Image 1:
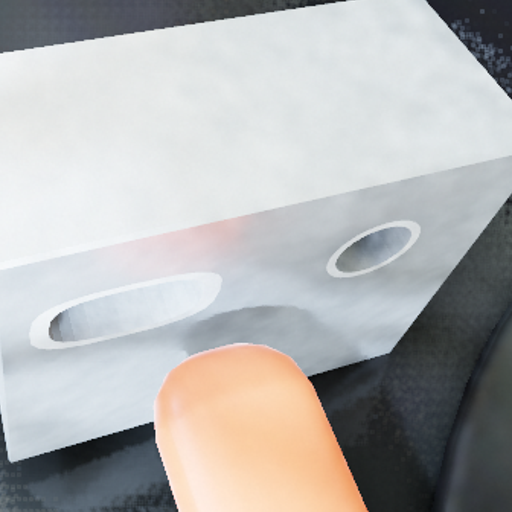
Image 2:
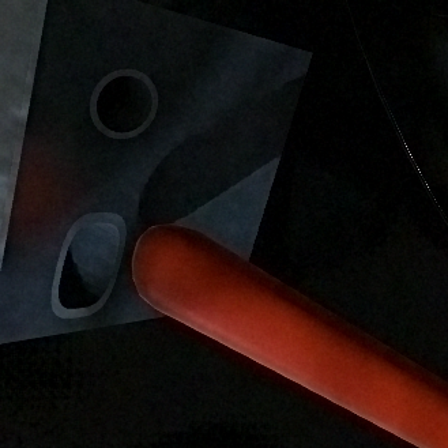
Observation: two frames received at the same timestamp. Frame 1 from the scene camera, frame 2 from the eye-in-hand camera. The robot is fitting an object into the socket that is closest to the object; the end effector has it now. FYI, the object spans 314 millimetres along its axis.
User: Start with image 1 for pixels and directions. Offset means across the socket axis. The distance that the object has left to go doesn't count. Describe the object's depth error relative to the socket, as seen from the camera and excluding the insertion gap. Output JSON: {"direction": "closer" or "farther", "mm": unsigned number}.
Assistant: {"direction": "farther", "mm": 2.8}
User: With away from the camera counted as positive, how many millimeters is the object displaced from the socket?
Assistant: 2.8 mm
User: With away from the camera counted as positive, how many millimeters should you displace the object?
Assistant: -2.8 mm
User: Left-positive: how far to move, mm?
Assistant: 7.2 mm
